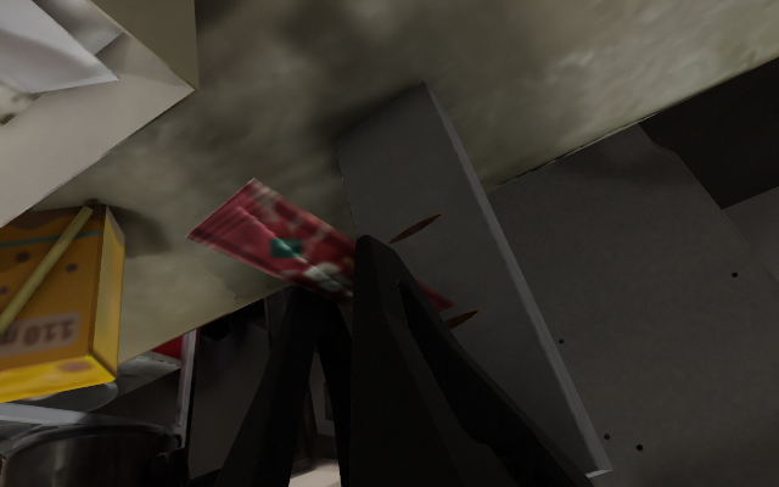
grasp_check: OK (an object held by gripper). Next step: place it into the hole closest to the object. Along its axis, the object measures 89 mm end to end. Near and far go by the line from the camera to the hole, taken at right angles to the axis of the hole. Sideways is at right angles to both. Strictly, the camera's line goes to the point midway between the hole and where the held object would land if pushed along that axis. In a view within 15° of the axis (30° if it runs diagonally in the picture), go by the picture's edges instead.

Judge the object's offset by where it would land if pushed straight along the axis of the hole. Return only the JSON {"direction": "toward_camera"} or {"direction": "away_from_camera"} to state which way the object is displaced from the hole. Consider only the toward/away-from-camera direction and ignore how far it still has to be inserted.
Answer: {"direction": "away_from_camera"}
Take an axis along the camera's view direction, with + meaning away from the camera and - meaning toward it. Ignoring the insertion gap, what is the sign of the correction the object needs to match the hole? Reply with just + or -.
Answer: -
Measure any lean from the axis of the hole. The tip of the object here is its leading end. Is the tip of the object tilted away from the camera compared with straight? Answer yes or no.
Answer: no
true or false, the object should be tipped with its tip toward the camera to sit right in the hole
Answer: false
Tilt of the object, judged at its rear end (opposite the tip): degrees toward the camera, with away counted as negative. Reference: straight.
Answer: -6°
